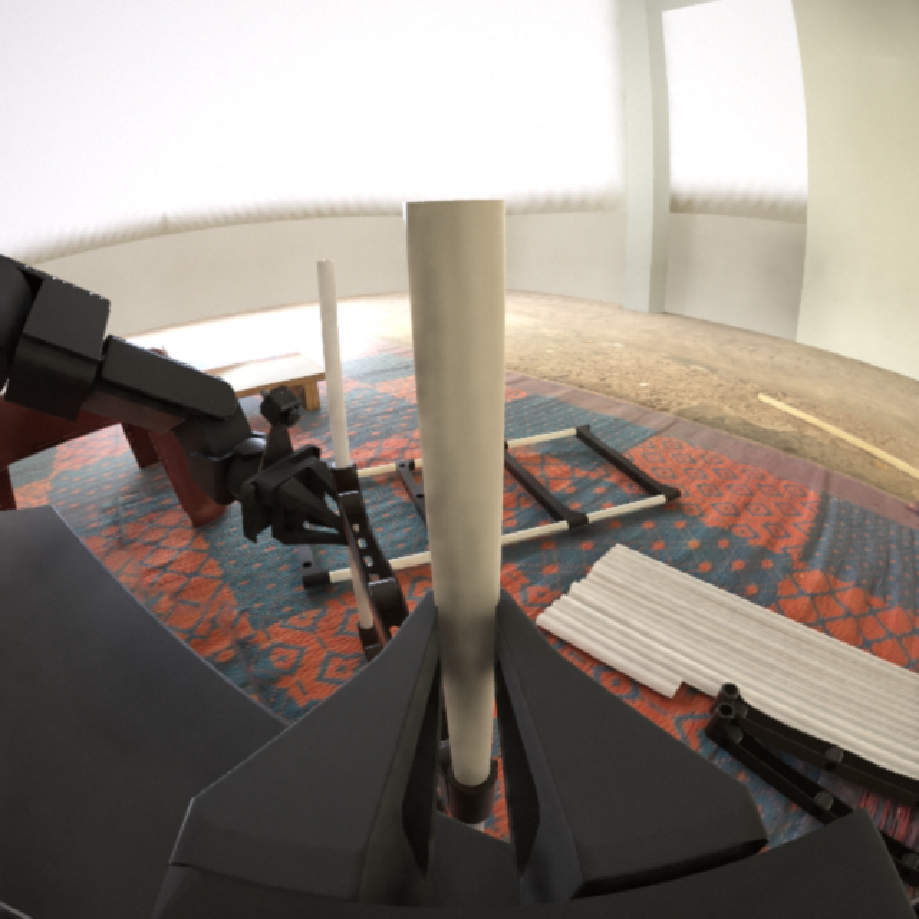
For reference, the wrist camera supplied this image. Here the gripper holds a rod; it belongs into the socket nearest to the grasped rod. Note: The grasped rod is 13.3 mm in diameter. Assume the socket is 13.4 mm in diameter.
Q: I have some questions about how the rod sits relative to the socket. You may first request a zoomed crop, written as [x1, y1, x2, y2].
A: [390, 670, 540, 820]
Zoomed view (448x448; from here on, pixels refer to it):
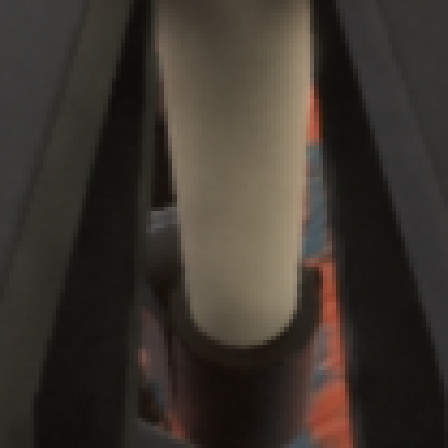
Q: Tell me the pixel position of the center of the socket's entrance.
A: [245, 305]
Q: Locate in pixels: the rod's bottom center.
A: [242, 299]
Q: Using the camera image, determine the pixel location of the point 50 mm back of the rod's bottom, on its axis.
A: [238, 127]
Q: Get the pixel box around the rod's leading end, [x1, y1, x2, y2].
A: [189, 253, 296, 346]
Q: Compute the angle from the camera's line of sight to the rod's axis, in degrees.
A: 20.3°
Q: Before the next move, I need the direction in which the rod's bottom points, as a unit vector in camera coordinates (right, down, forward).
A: [0.03, 0.85, 0.53]
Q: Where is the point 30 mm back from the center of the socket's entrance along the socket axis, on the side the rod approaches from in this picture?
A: [248, 188]
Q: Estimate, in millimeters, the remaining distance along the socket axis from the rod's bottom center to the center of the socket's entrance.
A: 1.7 mm
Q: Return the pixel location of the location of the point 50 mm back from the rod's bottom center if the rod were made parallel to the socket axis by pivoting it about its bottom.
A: [247, 77]
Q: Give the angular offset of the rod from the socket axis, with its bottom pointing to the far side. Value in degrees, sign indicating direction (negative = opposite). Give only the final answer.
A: 6.9
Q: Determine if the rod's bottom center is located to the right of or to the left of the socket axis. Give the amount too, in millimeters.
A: Left, 0.4 mm
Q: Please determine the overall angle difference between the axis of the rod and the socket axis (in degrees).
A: 7.0°
